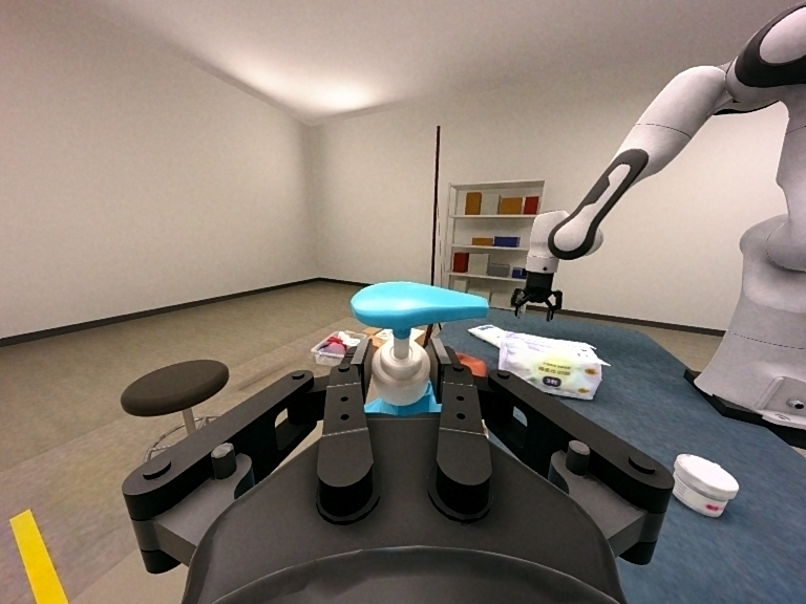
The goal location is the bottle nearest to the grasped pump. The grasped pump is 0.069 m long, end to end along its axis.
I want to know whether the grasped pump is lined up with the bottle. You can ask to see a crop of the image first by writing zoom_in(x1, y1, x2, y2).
zoom_in(280, 290, 500, 510)
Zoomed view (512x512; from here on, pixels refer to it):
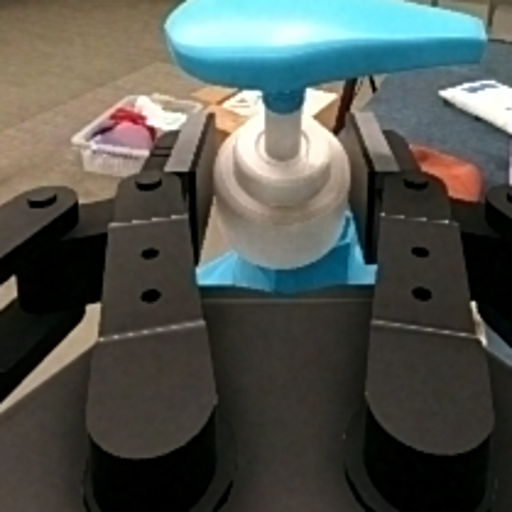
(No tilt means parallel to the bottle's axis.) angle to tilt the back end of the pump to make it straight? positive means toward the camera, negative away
-24°
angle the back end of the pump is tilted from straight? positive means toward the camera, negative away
+24°
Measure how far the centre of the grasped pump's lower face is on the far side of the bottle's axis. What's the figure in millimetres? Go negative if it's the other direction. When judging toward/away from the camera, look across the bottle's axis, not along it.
-14.0
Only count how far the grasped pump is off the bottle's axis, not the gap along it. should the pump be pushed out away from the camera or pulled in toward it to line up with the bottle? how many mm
pushed out away from the camera, 14.0 mm
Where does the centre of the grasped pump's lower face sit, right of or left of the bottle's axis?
Left
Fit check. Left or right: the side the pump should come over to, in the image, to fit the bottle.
Right
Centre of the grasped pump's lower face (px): [281, 207]
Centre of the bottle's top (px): [308, 221]
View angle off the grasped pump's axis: 33 degrees
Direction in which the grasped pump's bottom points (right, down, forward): [-0.02, 0.77, 0.64]
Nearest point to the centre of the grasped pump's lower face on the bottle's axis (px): [310, 181]
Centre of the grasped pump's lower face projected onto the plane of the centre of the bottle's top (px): [279, 249]
